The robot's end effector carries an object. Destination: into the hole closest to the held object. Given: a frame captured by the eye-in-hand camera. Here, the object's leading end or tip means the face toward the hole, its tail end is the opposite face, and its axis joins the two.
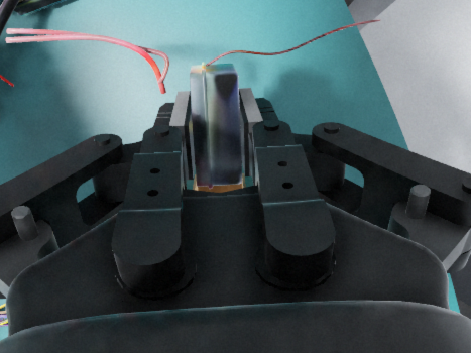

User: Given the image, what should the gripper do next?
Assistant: Swing the object's tail end 2 degrees nearer to the camera, pivoting on its leading end. Roll it 3 degrees clockwise, as seen from its tail end. Move the object 5.4 mm further from the camera. Then guide it straight in.
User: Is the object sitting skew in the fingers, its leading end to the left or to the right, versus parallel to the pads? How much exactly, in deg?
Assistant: 0 degrees
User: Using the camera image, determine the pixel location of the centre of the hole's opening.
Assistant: (219, 190)
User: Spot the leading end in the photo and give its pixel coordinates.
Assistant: (218, 176)
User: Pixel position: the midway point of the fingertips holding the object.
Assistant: (215, 117)
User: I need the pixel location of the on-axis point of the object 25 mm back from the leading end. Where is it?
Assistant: (215, 120)
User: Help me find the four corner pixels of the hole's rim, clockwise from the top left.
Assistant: (197, 174), (242, 173), (245, 207), (191, 208)
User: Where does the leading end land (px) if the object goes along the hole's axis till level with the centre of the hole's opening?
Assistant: (219, 196)
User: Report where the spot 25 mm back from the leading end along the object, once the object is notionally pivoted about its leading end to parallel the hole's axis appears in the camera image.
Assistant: (215, 121)
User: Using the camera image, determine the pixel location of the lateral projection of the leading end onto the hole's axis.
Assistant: (218, 170)
